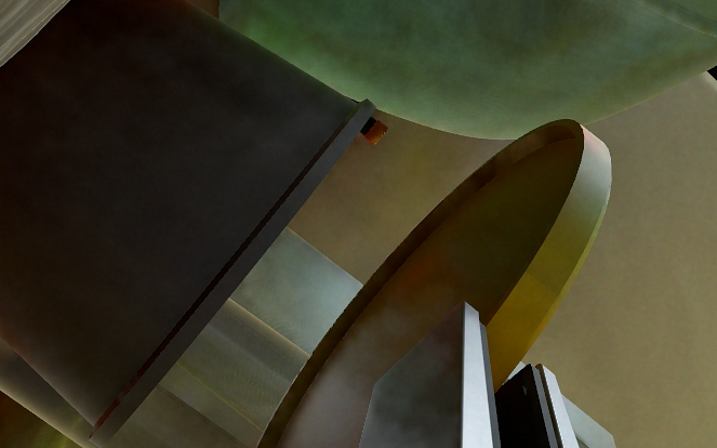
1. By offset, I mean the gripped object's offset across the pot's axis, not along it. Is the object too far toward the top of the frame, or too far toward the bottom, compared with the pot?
Too far toward the top
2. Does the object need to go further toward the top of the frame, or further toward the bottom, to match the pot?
Further toward the bottom
